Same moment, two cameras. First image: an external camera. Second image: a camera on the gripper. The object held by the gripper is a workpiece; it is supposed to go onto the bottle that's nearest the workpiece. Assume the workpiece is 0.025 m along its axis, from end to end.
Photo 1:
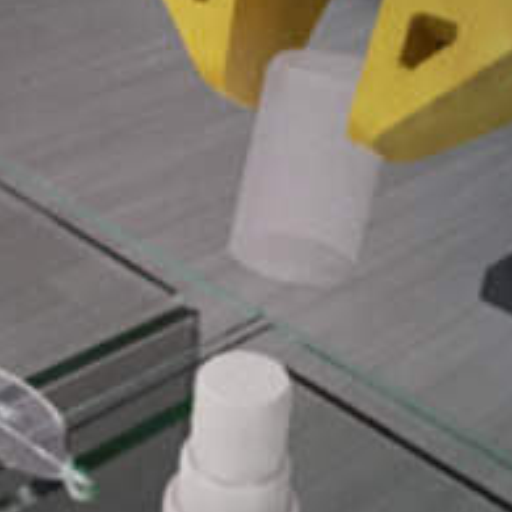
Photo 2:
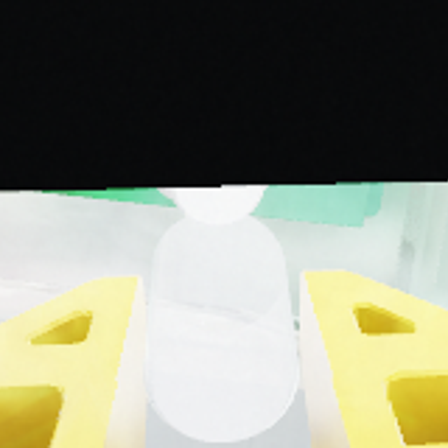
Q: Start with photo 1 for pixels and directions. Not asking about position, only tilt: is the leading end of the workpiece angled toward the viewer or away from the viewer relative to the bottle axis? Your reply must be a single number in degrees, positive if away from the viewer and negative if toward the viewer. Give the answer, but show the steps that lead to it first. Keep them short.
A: If it were straight, the workpiece would be seen about 60° from end-on
It's seen about 68° from end-on
Its back end leans 68 - 60 = 8° away from the viewer, so its leading end points toward the viewer
So: -8
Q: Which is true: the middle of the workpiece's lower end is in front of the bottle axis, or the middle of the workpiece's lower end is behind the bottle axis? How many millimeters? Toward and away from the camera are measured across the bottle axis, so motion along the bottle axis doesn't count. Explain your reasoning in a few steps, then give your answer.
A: Leading end at [291, 256], bottle at [245, 376]
Gap along the axis ≈ 14.9 mm
Pushed straight on, it lands at [278, 350]
Its miss has a component of 29.9 px away from the viewer
Scale that way ≈ 4.4 px/mm
Offset = 29.9 / 4.4 = 6.8 mm
So: Behind, 6.8 mm
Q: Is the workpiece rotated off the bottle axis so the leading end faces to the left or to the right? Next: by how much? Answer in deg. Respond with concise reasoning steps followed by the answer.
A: Leading end at [291, 256]
20 mm back along its center line: [326, 106]
If it were straight, that would be at [311, 112]
The difference has a component of 13.9 px to the right
At about 8.48 px/mm, that's 13.9 / 8.48 = 1.6 mm
Its back end leans asin(1.6 / 20) = 5° that way, so its leading end points to the left
So: Left, 5 deg
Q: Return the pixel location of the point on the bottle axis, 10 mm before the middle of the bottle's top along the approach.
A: [253, 313]
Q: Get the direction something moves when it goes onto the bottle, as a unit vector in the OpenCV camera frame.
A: [-0.03, 0.83, 0.55]
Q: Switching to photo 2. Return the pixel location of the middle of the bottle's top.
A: [217, 183]
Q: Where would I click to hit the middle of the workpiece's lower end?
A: [218, 271]
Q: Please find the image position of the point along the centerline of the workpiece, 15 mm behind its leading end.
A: [220, 332]
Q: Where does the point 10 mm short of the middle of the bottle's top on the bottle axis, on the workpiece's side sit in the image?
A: [217, 199]
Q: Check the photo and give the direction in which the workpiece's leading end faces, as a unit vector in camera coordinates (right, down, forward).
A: [-0.03, -0.28, 0.96]
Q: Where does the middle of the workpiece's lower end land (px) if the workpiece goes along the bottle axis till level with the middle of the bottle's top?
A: [217, 239]
